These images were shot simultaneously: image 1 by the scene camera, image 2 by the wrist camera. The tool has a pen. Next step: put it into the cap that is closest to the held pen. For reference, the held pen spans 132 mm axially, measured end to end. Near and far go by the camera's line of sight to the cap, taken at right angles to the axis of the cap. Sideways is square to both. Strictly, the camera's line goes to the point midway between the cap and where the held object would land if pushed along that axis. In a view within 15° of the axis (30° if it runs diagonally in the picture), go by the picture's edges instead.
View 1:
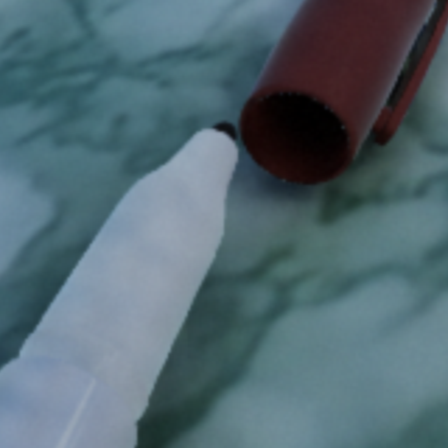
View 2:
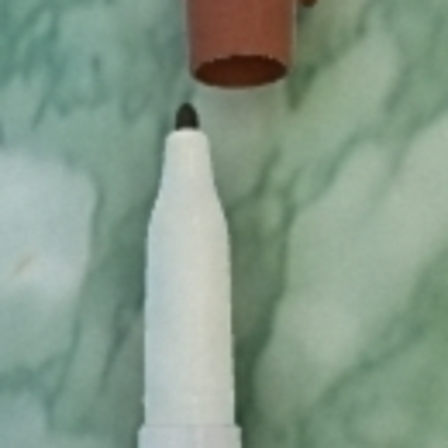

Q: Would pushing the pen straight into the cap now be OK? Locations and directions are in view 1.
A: No. Swing the pen's back end 3.3° further from the camera, pivoting on its leading end. Shift the pen 0.55 cm to the right. Then guide it straight in.
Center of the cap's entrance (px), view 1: (295, 138)
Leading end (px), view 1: (229, 126)
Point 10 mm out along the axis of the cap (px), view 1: (257, 211)
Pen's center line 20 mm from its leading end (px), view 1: (137, 280)
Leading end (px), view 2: (186, 103)
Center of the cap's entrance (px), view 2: (240, 72)
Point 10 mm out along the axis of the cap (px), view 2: (241, 171)
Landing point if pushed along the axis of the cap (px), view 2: (186, 72)
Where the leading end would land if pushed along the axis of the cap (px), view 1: (241, 105)
